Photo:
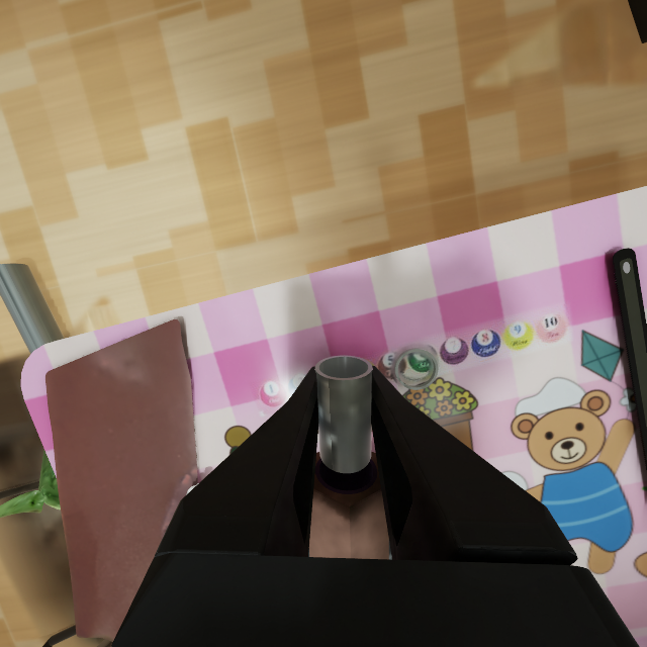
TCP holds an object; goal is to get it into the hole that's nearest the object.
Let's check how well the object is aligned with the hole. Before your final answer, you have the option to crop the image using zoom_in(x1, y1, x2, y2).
zoom_in(220, 360, 410, 550)
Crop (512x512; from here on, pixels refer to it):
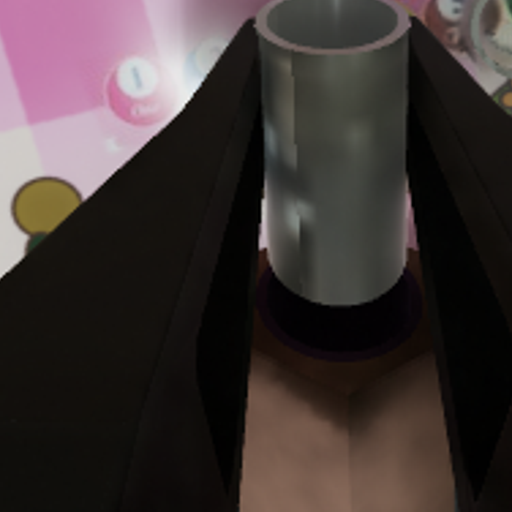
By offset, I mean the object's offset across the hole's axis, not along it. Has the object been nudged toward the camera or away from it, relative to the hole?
Away from it
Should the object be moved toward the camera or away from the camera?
toward the camera
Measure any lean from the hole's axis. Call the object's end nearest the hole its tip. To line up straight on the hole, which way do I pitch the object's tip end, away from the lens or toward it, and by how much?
Toward the lens, 8°
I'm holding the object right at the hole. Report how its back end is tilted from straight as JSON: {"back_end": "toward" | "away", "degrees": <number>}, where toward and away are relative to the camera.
{"back_end": "toward", "degrees": 8}
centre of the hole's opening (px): (338, 292)
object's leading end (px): (336, 246)
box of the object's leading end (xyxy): [268, 197, 406, 306]
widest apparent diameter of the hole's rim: 146 px
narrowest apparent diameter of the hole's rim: 106 px
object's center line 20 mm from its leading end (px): (334, 154)
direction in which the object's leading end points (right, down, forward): [0.04, 0.97, 0.26]
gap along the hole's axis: 7 mm
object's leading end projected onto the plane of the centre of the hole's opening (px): (337, 279)
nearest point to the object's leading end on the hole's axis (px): (337, 258)
